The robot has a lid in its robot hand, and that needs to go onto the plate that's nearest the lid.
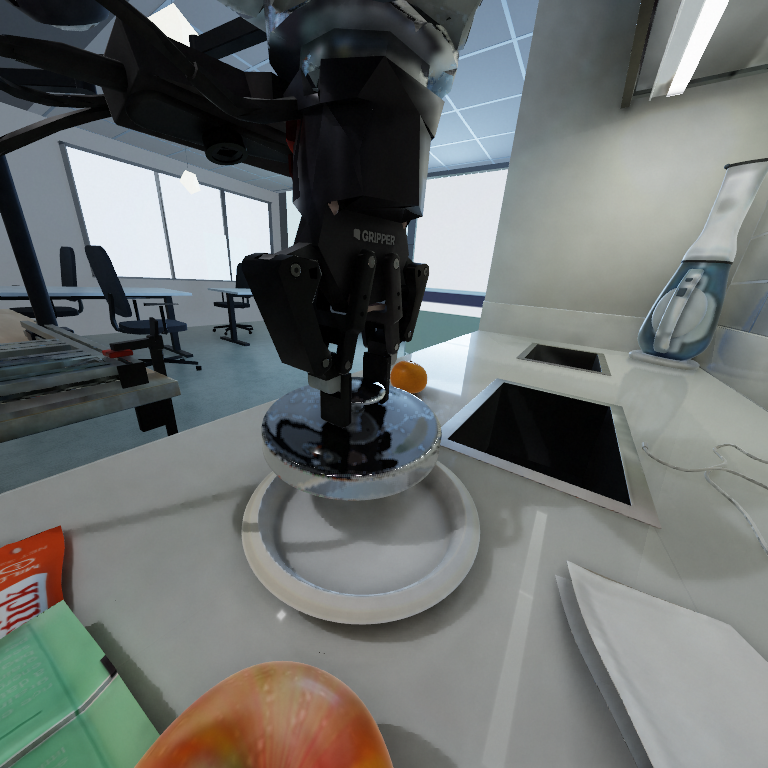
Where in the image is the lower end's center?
x=353, y=434
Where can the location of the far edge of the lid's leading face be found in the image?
x=357, y=395
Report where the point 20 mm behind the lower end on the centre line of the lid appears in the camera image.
x=355, y=412
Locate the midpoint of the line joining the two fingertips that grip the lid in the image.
x=357, y=411
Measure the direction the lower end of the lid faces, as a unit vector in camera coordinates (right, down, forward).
[-0.09, 0.90, 0.42]
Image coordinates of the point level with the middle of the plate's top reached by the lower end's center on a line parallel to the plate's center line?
x=352, y=463
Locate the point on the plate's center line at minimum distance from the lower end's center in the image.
x=368, y=463
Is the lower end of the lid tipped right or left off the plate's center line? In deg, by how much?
1° left
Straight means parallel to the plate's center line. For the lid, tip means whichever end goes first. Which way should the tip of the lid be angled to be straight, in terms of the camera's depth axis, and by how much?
Toward the camera, 5°
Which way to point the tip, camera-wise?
Toward the camera.
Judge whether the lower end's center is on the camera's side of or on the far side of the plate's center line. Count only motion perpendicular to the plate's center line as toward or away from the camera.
far side
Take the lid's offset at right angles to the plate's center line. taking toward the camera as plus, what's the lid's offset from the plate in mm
-36 mm
